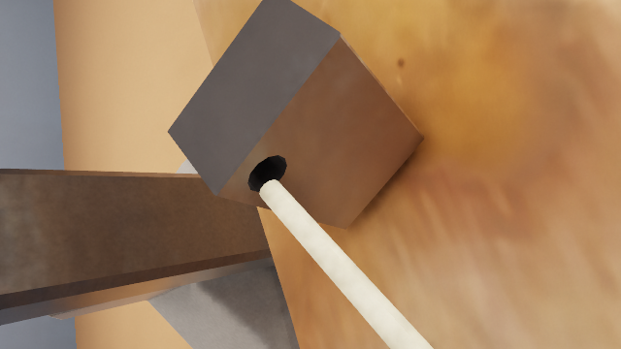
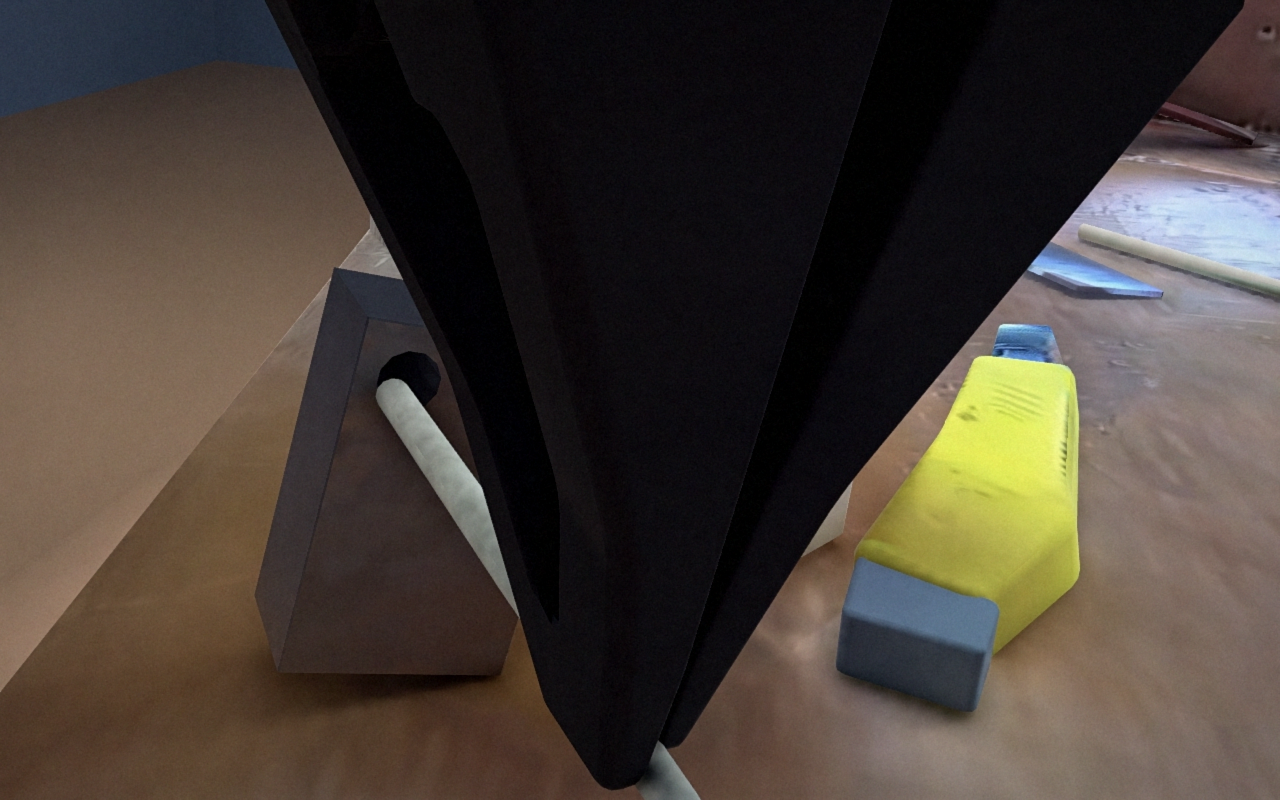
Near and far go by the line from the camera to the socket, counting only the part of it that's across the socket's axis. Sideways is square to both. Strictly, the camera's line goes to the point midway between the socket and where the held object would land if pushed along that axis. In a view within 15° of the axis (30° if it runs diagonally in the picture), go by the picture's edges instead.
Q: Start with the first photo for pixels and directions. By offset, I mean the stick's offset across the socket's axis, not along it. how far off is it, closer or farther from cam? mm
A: farther, 2.4 mm
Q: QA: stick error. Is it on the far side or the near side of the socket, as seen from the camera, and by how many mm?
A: Far side, 2.4 mm
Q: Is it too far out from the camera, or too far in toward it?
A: Too far out from the camera, 2.4 mm.
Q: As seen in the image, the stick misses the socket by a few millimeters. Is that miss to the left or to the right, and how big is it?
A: To the left, 1.8 mm
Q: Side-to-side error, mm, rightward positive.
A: -1.8 mm
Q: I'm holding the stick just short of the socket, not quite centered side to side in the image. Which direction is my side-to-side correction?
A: Rightward.
